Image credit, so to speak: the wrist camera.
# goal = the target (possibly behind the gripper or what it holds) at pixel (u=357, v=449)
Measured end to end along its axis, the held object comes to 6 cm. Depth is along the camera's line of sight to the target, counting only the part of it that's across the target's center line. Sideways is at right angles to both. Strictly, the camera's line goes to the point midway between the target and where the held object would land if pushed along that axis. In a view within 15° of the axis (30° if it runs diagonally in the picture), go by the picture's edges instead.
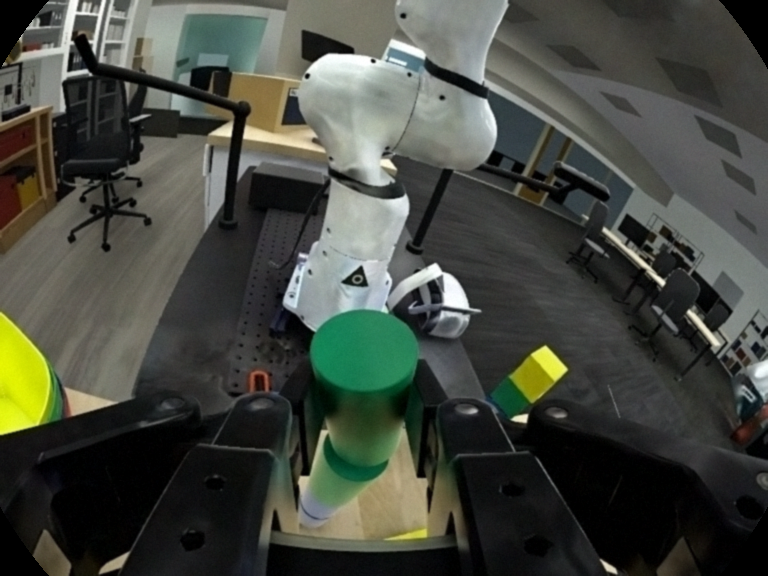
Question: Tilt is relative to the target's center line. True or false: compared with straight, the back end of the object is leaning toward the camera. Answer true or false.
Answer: true
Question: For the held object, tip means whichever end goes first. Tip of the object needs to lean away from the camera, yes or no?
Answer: No
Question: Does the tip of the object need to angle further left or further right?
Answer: Further left
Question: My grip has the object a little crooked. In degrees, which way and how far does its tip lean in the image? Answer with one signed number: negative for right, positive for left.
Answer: -13°
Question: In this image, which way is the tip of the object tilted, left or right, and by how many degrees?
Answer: Right, 13 degrees
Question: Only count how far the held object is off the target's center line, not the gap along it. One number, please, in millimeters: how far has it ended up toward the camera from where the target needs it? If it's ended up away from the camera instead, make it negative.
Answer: -5.0 mm
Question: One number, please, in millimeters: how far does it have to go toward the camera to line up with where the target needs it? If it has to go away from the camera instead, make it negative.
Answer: +5.0 mm
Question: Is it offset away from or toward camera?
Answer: Away
